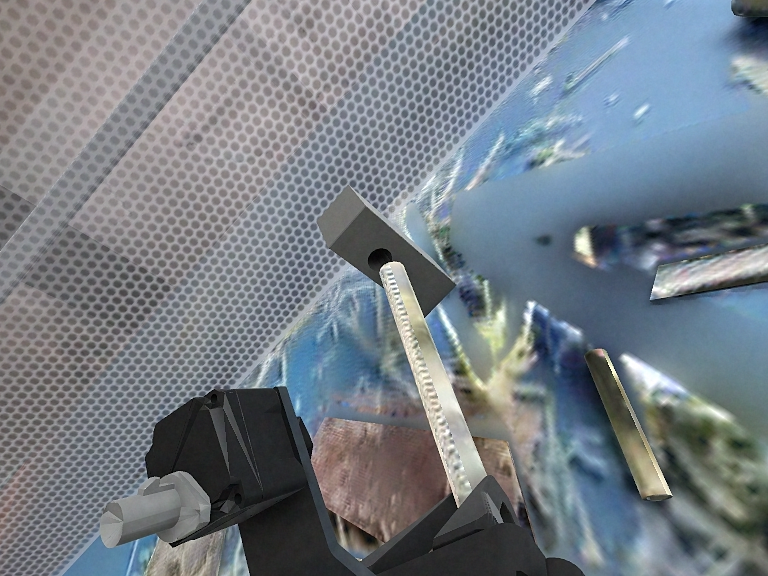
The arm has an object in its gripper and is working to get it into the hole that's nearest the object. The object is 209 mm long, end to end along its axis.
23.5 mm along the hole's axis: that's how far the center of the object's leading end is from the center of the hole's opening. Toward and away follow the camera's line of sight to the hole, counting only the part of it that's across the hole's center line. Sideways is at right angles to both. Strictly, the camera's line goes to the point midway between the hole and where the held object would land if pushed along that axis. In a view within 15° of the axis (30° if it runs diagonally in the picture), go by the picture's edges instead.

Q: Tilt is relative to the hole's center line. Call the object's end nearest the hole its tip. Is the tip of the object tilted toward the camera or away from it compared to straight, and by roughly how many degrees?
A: Toward the camera, 13.4°

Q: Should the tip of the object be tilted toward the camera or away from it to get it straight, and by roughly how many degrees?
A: Away from the camera, 13.4°

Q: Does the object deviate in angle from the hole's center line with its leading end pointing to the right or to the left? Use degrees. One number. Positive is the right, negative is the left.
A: 10.9

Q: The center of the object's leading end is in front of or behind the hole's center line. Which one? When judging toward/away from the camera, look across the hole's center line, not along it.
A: in front

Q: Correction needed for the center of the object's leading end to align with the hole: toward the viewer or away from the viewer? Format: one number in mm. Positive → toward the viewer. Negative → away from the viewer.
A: -1.3
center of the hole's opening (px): (380, 259)
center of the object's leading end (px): (391, 270)
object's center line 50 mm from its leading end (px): (412, 326)
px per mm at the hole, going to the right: 1.3
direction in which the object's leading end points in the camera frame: [-0.24, -0.72, 0.65]
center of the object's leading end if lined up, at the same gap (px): (389, 274)
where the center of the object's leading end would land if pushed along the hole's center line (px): (382, 256)
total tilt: 17.2°
